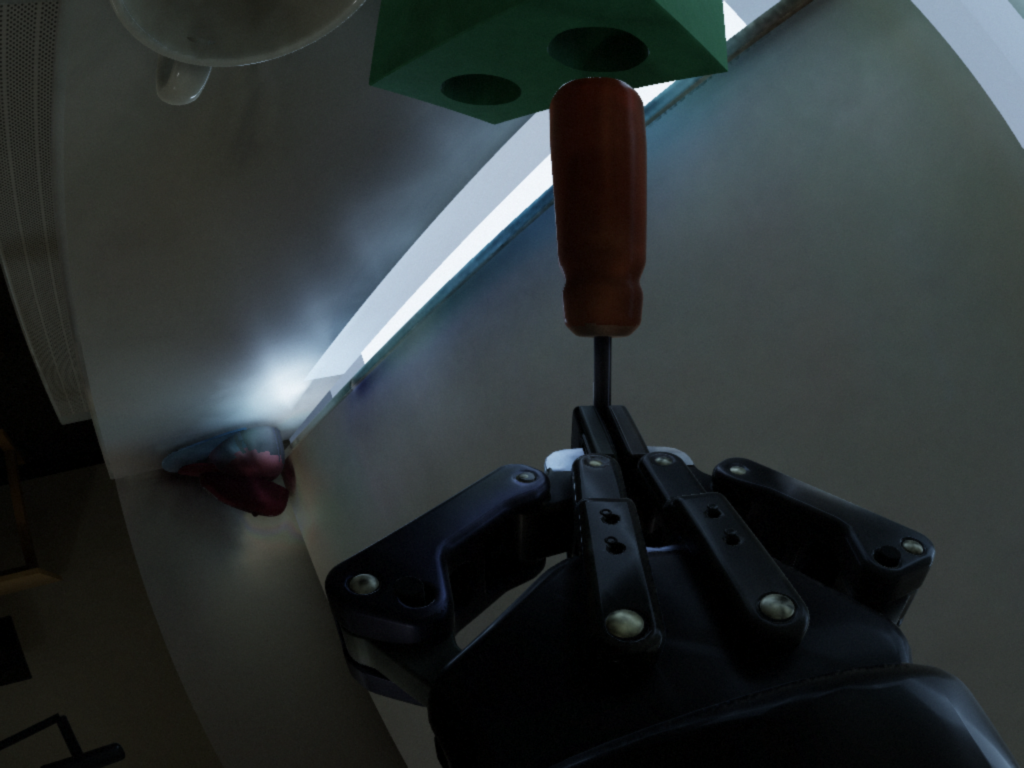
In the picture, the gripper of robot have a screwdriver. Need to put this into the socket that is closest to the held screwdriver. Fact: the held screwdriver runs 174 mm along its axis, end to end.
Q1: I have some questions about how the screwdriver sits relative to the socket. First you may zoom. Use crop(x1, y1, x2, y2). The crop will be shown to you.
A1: crop(320, 0, 800, 480)
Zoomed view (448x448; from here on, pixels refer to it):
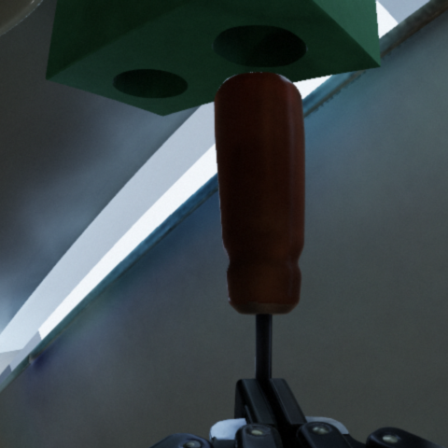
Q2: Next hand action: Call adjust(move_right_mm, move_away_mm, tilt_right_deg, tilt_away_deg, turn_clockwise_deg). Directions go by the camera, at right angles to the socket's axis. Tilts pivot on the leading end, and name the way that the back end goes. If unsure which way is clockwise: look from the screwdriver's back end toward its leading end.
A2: adjust(0.5, 5.4, -4, 5, 0)
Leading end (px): (257, 89)
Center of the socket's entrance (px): (259, 47)
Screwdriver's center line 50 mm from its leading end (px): (262, 212)
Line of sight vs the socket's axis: 61°
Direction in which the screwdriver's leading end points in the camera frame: [0.00, -1.00, -0.04]
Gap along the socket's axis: 21.9 mm
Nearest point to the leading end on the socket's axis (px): (258, 94)
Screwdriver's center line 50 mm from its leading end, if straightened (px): (252, 214)
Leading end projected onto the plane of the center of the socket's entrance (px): (258, 41)
